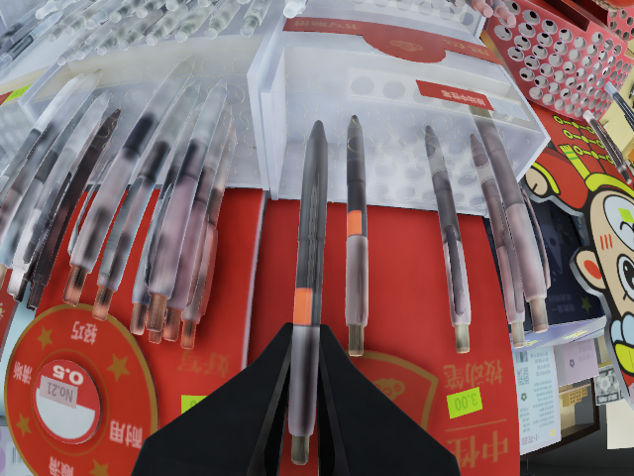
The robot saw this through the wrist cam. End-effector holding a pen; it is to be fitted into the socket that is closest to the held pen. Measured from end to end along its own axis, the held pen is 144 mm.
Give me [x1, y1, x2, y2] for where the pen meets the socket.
[260, 80, 370, 190]
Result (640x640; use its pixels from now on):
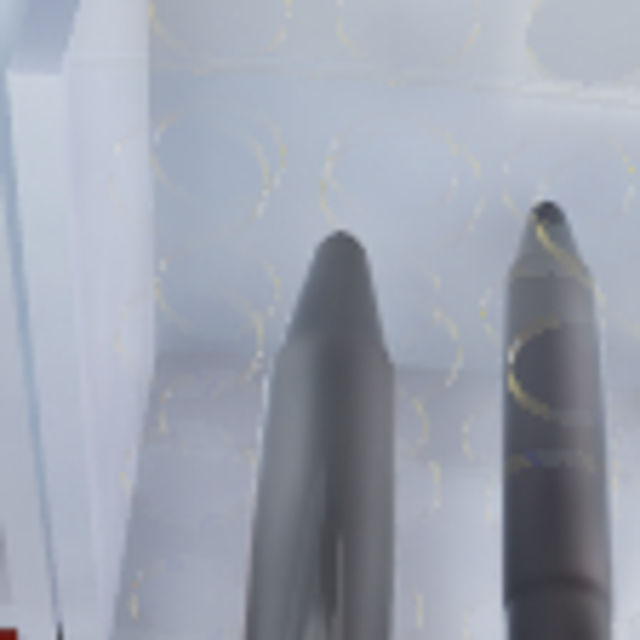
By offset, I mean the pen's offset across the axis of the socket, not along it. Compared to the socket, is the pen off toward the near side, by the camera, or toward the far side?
Toward the far side, 2.9 mm.
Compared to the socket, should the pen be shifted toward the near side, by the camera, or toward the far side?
Toward the near side, 2.9 mm.
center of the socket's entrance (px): (401, 199)
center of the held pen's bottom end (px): (341, 240)
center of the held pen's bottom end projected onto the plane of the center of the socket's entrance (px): (342, 224)
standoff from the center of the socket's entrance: 2.1 mm
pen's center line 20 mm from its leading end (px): (328, 448)
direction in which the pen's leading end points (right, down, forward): [0.05, -0.96, 0.29]
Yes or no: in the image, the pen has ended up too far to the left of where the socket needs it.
Yes
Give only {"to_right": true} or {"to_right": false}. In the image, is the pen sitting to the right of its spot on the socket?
{"to_right": false}
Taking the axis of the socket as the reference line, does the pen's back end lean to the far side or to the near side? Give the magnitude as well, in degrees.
far side, 14 deg
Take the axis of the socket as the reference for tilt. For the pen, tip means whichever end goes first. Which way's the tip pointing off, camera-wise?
Toward the camera.
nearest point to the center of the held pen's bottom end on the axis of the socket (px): (401, 214)
